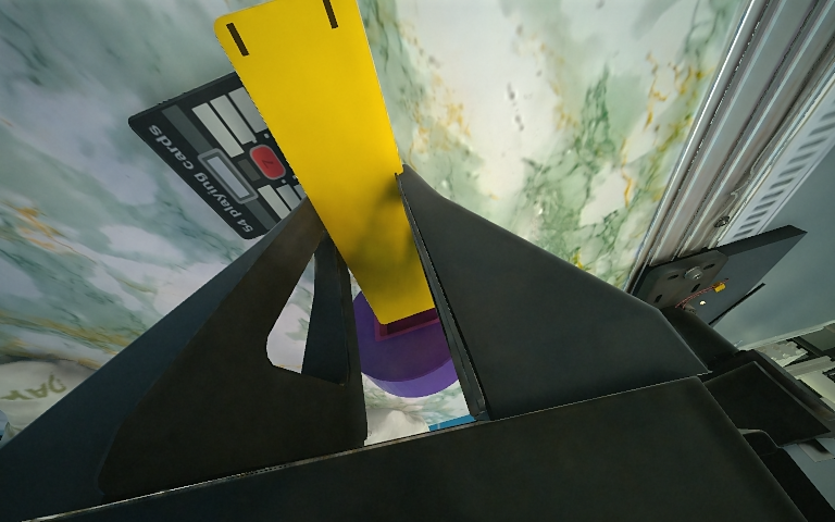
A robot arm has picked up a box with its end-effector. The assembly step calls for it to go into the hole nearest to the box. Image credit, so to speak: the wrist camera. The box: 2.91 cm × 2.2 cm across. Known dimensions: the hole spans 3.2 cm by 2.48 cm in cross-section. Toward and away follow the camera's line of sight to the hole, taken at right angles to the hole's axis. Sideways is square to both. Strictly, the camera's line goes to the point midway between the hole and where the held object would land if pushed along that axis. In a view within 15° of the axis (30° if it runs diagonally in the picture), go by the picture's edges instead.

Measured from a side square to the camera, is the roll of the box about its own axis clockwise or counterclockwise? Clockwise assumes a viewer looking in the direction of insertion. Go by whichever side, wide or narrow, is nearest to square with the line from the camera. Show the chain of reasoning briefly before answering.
Across its leading end, its midline runs from [379, 309] to [434, 290]
Square to the camera, that would run from [379, 311] to [433, 288]
So it's rolled about 5° clockwise
Answer: Clockwise

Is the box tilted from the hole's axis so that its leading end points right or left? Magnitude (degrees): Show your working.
Leading end at [406, 299]
50 mm back along its center line: [371, 212]
If it were straight, that would be at [361, 218]
The difference has a component of 11.0 px right
At about 2.77 px/mm, that's 11.0 / 2.77 = 4.0 mm
Its tail end leans asin(4.0 / 50) = 5° that way, so its leading end points left
Answer: Left, 5 degrees

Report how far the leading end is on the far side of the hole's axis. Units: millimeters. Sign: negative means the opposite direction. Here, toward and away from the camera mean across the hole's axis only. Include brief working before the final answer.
Leading end at [406, 299], hole at [406, 308]
Gap along the axis ≈ 13.4 mm
Pushed straight in, it lands at [414, 314]
Its miss has a component of 9.3 px closer to the camera
Scale that way ≈ 1.46 px/mm
Offset = 9.3 / 1.46 = 6.4 mm
Answer: -6.4

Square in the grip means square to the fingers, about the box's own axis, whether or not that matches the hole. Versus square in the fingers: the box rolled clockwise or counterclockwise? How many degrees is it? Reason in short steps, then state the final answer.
Across its leading end, its midline runs from [379, 309] to [434, 290]
Square in the fingers, that would run from [378, 306] to [434, 292]
So it's rolled about 6° counterclockwise
Answer: Counterclockwise, 6 degrees

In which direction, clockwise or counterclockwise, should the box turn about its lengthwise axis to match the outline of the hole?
Clockwise

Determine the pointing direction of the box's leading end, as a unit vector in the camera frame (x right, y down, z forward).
[0.23, 0.73, 0.64]

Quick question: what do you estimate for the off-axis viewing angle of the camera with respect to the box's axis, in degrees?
43 degrees

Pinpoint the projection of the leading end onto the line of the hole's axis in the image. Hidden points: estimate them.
[397, 294]

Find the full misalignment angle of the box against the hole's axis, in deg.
5 degrees
